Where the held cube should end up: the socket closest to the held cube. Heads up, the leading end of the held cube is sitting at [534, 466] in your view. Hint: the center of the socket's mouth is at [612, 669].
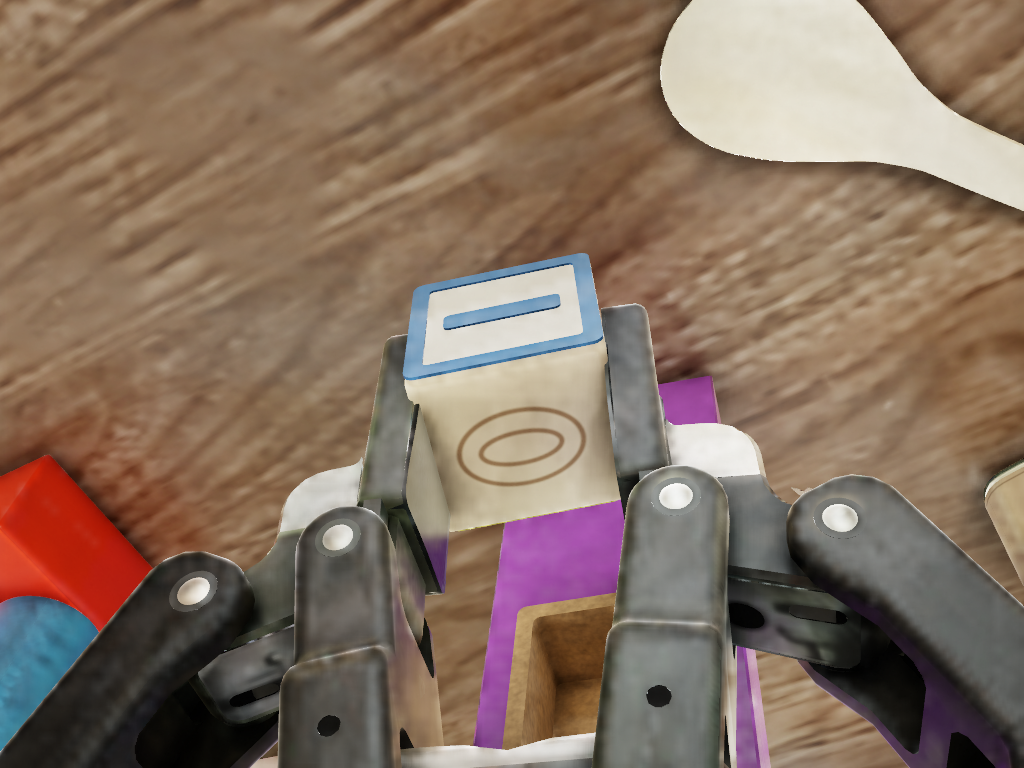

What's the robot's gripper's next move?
Swing the held cube's back end 3° to the left, pivoting on its leading end. Twist it 6° clockwise, as seen from its back end. Move the held cube 2.6 mm to the right and 15.0 mm toward the viewer. Then guide it straight in.
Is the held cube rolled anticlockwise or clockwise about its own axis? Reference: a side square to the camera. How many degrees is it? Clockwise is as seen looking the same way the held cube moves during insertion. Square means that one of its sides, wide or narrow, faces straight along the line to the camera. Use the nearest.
Clockwise, 6°
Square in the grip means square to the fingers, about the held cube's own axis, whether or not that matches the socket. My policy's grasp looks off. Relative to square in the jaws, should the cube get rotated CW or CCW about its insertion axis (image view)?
CW
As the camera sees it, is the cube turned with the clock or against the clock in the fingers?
against
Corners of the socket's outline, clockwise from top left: [533, 614], [695, 593], [706, 735], [520, 754]
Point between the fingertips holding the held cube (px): [522, 361]
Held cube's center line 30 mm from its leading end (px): [497, 311]
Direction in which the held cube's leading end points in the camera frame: [0.20, 0.84, 0.51]
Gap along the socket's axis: 35.3 mm
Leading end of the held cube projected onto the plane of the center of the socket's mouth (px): [581, 616]
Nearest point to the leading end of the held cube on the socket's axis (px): [565, 514]
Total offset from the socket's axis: 15.2 mm
